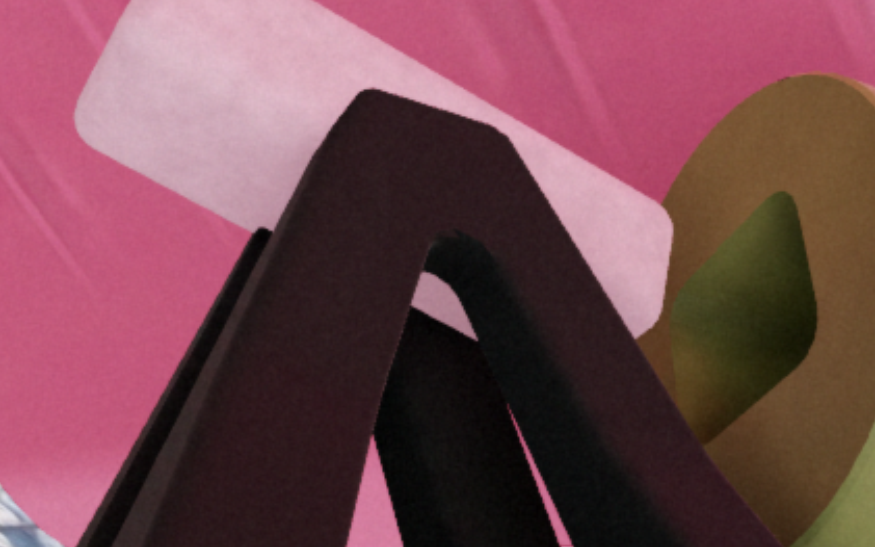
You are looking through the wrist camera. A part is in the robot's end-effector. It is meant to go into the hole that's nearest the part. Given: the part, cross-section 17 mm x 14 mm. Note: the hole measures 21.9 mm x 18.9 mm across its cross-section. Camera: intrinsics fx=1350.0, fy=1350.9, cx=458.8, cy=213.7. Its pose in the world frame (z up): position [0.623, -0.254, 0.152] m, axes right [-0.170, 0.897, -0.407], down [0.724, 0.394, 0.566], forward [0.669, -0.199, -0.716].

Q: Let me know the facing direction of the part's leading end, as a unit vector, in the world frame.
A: [0.37, 0.89, -0.26]
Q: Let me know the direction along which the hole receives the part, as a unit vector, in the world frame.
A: [0.25, 0.86, -0.44]
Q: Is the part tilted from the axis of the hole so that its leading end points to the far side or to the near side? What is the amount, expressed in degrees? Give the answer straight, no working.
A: near side, 3°
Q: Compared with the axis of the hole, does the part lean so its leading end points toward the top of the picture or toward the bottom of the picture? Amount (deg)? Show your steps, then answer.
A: Leading end at (624, 309)
50 mm back along its center line: (117, 27)
If it were straight, that would be at (66, 150)
The difference has a component of 133.8 px toward the top of the picture
At about 12.63 px/mm, that's 133.8 / 12.63 = 10.6 mm
Its back end leans asin(10.6 / 50) = 12° that way, so its leading end points toward the bottom of the picture
=> down, 12°
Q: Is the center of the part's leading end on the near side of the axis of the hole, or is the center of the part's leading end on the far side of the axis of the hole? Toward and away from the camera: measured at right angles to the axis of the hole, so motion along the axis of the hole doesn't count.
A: near side
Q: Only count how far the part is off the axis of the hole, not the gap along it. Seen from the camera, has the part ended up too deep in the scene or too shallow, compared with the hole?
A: Too shallow
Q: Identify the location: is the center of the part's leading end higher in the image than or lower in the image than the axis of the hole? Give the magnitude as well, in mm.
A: lower, 1.9 mm
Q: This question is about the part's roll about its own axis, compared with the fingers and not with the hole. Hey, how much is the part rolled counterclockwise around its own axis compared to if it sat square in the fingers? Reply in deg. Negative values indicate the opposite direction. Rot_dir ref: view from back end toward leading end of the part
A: -2
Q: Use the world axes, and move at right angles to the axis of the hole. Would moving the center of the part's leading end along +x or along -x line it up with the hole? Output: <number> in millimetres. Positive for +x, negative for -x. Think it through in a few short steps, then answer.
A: Move toward the bottom of the picture ≈ -1.9 mm, along [0.72, 0.13, 0.68]
Move to the far side ≈ 1.4 mm, along [0.64, -0.49, -0.59]
x: -1.9 × 0.72 + 1.4 × 0.64 = -0.5 mm
=> -0.5
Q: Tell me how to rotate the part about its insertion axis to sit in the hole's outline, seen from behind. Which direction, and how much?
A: Counterclockwise, 4 degrees
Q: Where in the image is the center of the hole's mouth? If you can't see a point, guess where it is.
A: (736, 320)
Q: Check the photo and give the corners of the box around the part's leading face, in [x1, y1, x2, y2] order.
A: [563, 212, 686, 405]
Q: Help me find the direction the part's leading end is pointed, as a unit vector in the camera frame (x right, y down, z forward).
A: [0.84, 0.47, 0.25]
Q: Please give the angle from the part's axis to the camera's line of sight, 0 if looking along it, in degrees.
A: 67°
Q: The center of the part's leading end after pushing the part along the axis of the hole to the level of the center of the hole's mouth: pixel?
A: (738, 342)
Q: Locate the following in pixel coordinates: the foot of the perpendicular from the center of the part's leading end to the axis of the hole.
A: (623, 287)
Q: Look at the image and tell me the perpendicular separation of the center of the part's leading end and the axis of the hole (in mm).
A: 2.3 mm
